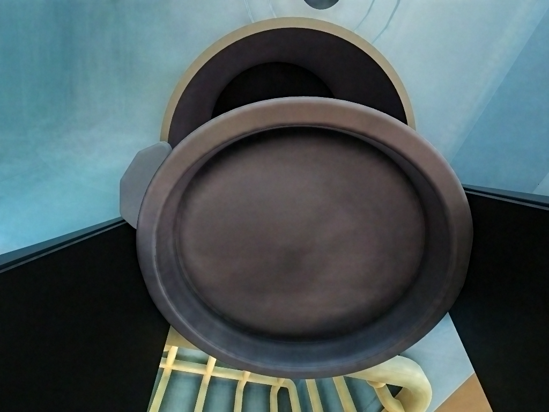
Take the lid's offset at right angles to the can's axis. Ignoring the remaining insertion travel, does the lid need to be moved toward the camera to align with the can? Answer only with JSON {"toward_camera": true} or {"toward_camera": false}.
{"toward_camera": true}

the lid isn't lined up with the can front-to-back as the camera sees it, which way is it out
back, away from the camera

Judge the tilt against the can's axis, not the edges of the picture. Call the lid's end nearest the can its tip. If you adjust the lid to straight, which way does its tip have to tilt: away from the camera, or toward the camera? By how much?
Toward the camera, 2.8 degrees

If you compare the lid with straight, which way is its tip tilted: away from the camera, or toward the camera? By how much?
Away from the camera, 2.8 degrees

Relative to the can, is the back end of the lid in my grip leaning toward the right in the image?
No
